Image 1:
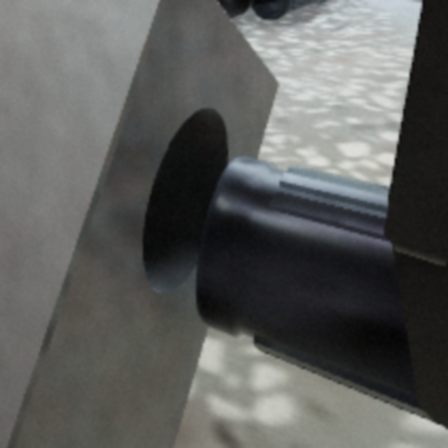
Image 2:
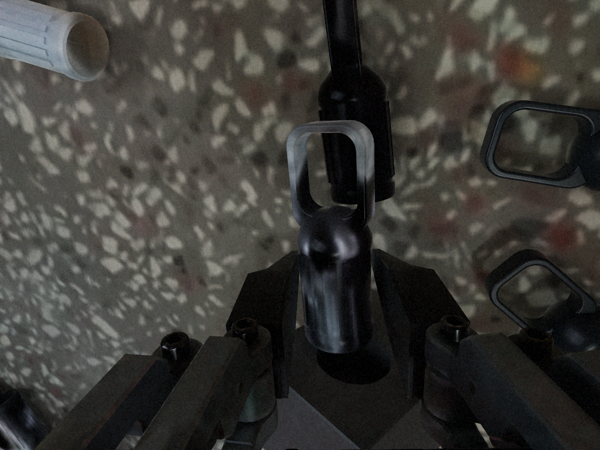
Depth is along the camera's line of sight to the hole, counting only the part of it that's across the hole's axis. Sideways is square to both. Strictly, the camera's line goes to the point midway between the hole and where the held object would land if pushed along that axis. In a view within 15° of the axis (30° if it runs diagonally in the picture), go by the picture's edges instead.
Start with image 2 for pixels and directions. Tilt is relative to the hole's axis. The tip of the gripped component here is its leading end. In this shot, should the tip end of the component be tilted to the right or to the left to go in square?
It should be tilted to the left.
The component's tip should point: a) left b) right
a
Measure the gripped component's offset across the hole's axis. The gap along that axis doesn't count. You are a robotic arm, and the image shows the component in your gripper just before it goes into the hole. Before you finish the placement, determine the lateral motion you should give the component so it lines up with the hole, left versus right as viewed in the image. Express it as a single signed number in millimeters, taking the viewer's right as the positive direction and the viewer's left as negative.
+6.3 mm
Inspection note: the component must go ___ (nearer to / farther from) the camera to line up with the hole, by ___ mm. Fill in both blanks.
Nearer to, 9.6 mm
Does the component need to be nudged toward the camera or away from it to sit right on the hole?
Toward it
